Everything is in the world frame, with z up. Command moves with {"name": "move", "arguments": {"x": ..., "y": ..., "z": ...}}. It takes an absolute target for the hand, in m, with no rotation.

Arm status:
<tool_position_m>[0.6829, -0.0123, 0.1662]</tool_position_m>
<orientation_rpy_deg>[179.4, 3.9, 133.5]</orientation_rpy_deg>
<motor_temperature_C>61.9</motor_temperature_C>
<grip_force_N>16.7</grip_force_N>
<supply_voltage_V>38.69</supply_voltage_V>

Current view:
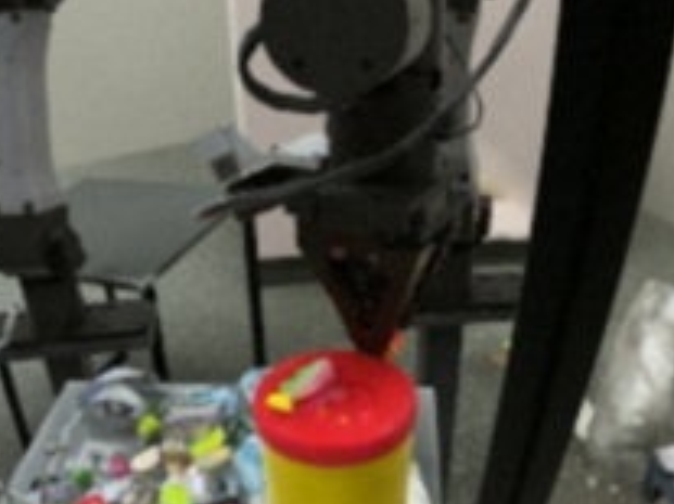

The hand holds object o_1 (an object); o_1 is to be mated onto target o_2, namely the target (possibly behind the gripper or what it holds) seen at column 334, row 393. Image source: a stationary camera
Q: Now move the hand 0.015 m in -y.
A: {"name": "move", "arguments": {"x": 0.6829, "y": -0.0273, "z": 0.1662}}
